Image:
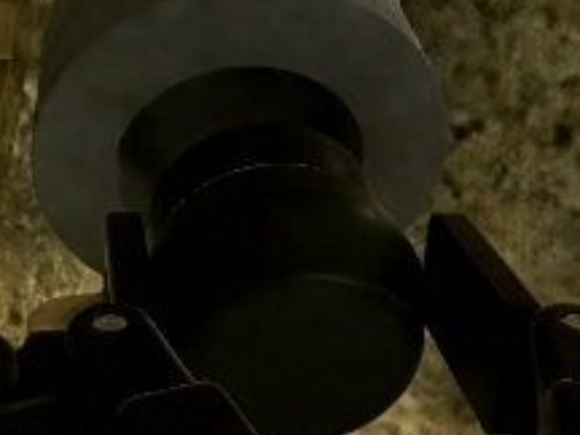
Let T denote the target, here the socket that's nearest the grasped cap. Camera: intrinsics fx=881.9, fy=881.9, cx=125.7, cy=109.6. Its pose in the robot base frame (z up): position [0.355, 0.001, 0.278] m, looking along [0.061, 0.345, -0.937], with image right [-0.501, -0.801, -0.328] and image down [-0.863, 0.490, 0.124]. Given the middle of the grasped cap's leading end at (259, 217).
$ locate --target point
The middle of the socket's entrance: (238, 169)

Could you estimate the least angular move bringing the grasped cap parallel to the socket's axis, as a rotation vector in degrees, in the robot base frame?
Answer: [-3, -5, -2]
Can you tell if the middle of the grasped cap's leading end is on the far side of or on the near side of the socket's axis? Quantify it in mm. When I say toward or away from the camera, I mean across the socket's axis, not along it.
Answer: 0 mm
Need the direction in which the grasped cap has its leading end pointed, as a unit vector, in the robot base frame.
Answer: [0.50, 0.07, -0.87]
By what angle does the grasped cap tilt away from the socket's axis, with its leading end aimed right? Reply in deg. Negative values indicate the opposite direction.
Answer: -1
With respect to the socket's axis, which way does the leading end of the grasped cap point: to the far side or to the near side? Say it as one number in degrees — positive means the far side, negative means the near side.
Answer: 6
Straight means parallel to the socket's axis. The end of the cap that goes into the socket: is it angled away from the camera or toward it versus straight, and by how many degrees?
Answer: Away from the camera, 6°
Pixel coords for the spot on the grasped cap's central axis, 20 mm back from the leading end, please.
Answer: (275, 280)
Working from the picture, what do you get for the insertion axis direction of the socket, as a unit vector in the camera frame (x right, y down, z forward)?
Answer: [-0.02, -0.60, 0.80]
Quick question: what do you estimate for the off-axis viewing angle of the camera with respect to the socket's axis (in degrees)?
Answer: 41
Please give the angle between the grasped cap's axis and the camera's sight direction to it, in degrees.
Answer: 38
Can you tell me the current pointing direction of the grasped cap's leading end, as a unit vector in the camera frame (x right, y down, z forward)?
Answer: [-0.02, -0.50, 0.86]
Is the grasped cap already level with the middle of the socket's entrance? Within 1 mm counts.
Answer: no
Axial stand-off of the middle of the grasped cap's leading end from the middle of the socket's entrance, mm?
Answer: 17 mm
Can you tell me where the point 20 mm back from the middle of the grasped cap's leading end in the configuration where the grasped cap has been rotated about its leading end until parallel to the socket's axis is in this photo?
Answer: (274, 288)
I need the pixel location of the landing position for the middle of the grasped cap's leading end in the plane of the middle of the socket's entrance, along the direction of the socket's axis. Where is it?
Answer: (249, 166)
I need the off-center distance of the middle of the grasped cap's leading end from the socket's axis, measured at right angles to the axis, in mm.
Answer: 3
